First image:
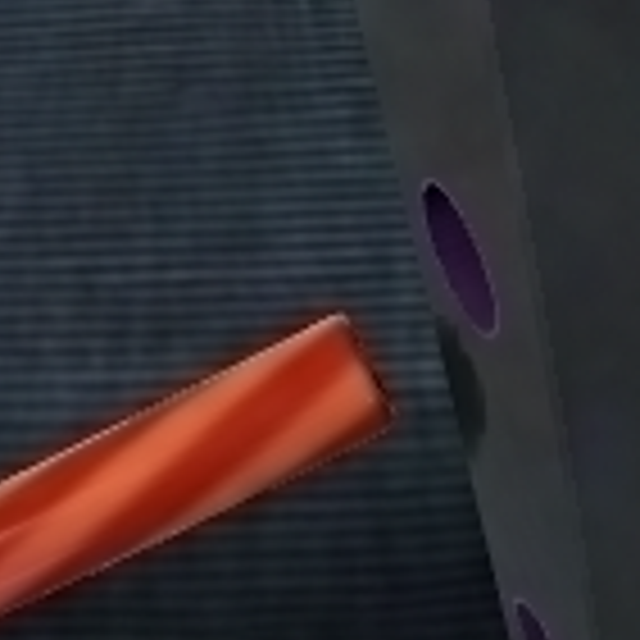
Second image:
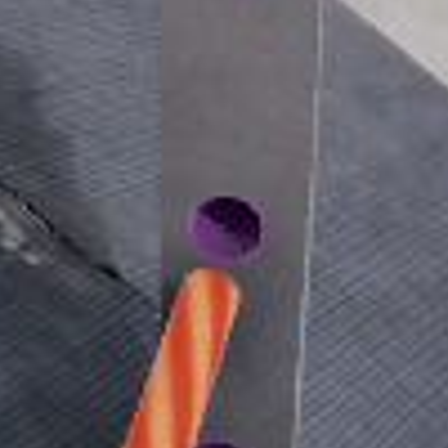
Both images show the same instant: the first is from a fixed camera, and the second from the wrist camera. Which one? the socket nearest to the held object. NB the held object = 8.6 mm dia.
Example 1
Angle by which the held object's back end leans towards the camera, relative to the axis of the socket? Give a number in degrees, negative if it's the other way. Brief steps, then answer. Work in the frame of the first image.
If it were straight, the held object would be seen about 81° from end-on
It's seen about 93° from end-on
Its back end leans 93 - 81 = 12° away from the camera, so its leading end points towards the camera
So: -12

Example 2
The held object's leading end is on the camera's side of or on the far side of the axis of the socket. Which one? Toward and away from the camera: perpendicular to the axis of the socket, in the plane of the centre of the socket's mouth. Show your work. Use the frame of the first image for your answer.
The first image: leading end at (370, 366), socket at (458, 259)
The second image: leading end at (211, 290), socket at (226, 228)
Let g be the gap along the axis, d the offset away from the first image's camera, and s the offset downward in the first image
s ≈ 4.3 mm
In the first image it looks 8.4 mm out along the axis: 0.97 g + 0.25 d - 0.01 s = 8.4
In the second image it looks -0.6 mm across the axis (right is positive): -0.7 d + 0.71 s = -0.6
Solving: g = 7.4 mm, d = 5.2 mm
So: far side

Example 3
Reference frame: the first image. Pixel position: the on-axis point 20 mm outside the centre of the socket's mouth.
(174, 376)

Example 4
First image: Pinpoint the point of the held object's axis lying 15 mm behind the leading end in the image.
(179, 463)

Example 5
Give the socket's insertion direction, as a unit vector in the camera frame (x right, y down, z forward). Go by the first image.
[0.91, -0.35, 0.22]

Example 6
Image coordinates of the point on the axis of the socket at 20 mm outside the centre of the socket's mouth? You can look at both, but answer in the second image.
(214, 295)

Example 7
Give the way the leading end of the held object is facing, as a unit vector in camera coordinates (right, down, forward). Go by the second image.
[0.29, -0.74, 0.60]

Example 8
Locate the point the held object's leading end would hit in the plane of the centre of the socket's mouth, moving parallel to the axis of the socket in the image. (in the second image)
(215, 266)

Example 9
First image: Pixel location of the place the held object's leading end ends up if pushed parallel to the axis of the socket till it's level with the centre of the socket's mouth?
(466, 325)
